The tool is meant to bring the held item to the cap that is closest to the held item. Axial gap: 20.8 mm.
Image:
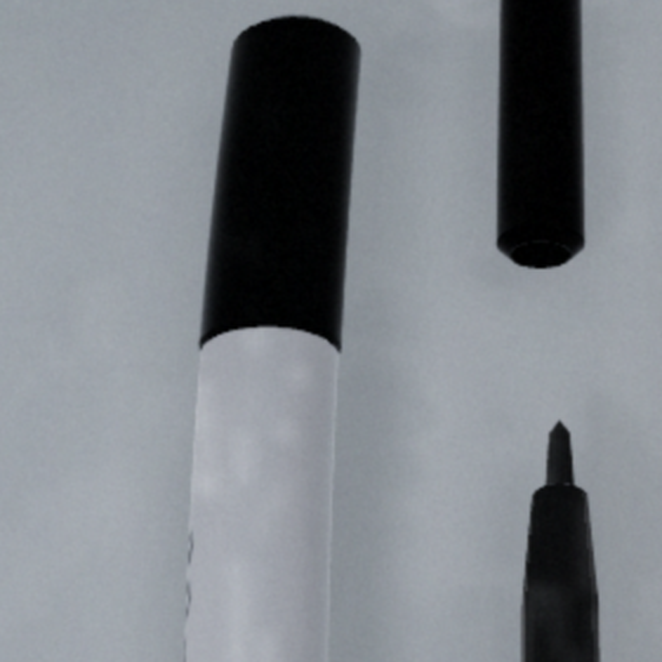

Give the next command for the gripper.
Swing the held item's back end 14 deg to the far side, pivoting on its leading end. Shift the held item 2.0 mm left. Then guide it straight in.
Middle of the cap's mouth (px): [540, 255]
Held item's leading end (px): [559, 419]
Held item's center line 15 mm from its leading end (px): [560, 538]
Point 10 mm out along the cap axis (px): [540, 332]
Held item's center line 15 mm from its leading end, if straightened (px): [560, 550]
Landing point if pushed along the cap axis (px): [558, 252]
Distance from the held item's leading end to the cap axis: 2.1 mm
